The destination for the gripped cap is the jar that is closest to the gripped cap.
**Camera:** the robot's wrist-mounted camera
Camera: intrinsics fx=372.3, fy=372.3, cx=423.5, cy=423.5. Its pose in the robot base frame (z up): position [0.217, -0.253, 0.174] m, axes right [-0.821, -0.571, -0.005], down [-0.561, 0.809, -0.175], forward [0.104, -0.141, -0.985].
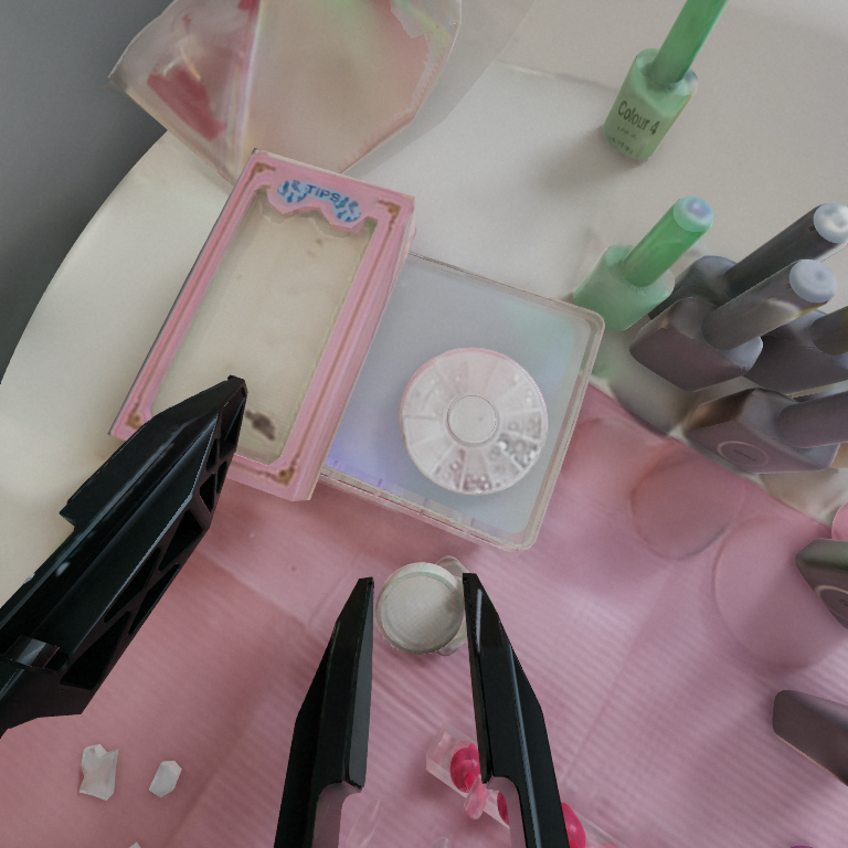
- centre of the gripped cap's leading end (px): (420,603)
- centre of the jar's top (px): (448,609)
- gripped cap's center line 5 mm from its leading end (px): (420,610)
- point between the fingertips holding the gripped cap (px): (419,578)
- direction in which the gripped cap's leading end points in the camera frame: [0.01, -0.01, 1.00]
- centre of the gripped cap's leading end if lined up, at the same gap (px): (451,625)
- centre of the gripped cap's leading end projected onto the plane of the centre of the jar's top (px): (421,590)
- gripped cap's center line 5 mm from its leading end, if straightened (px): (420,608)
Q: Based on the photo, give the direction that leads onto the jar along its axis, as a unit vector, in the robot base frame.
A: [0.00, 0.00, -1.00]
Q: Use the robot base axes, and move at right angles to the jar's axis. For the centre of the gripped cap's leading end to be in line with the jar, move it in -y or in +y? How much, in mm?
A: -y, 0.2 mm
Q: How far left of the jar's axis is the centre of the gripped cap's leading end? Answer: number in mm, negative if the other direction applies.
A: 10.3
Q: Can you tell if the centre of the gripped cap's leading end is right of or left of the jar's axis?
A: left
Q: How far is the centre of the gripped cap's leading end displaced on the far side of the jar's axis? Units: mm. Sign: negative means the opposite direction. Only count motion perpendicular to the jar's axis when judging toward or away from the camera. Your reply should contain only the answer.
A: -8.1
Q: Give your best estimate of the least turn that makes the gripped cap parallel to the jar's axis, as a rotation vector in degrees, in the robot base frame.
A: [9, 6, 0]
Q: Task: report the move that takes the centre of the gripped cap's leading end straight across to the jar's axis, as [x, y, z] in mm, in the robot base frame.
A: [-13.2, -0.2, 0.0]
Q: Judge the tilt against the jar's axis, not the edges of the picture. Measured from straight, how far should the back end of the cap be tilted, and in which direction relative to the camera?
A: 10°, toward the camera
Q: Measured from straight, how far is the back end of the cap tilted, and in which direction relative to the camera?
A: 10°, away from the camera
